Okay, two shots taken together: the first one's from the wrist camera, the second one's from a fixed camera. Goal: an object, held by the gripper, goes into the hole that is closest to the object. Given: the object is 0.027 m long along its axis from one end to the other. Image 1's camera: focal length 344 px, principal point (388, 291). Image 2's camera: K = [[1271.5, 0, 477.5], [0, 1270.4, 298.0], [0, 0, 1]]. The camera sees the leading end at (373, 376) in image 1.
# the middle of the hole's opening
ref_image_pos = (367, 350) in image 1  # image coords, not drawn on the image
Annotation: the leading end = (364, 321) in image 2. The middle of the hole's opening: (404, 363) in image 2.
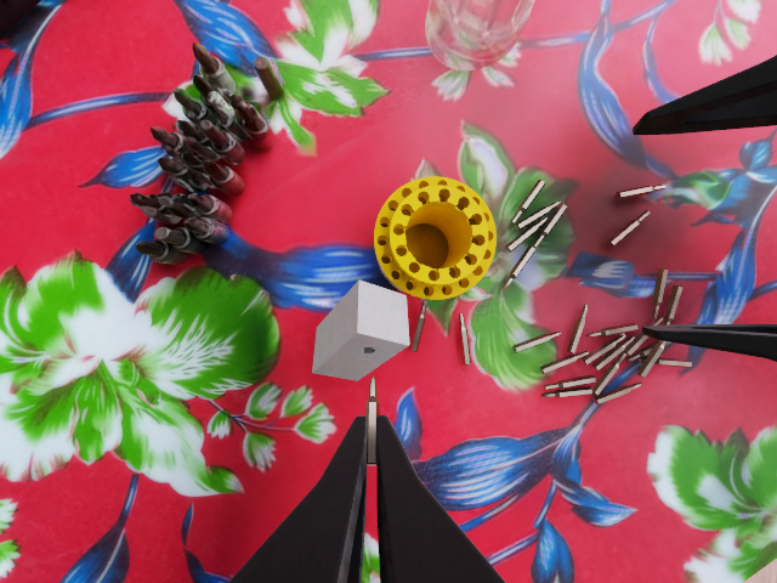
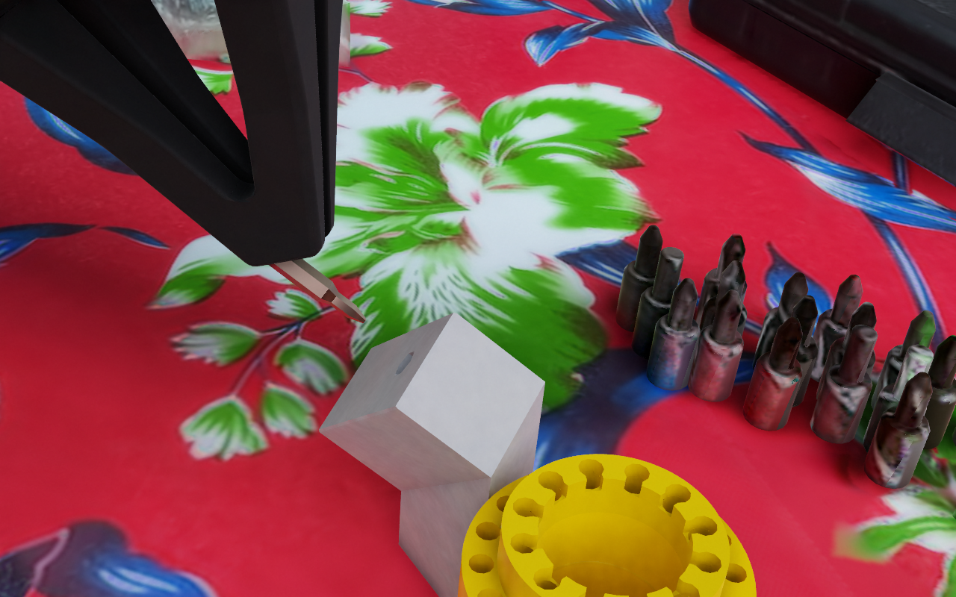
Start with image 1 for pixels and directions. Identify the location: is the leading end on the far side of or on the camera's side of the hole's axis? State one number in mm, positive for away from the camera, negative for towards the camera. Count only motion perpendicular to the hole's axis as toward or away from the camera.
-4.0

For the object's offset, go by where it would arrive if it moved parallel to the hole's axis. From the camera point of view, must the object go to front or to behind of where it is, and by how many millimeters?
To behind, 4.0 mm

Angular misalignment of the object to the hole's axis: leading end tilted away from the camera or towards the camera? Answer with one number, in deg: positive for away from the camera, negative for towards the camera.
-1.1

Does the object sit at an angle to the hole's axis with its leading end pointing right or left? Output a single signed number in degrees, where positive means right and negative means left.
0.9
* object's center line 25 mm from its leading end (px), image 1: (371, 457)
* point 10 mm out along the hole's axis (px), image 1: (367, 376)
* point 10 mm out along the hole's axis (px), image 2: (362, 331)
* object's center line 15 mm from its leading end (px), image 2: (297, 271)
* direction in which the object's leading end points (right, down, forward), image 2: [0.77, 0.60, 0.23]
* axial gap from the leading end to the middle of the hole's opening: 11.6 mm
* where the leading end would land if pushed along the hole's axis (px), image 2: (414, 358)
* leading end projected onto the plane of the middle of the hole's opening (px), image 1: (373, 345)

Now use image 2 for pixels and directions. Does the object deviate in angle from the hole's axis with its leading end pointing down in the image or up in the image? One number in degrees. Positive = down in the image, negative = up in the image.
-0.3
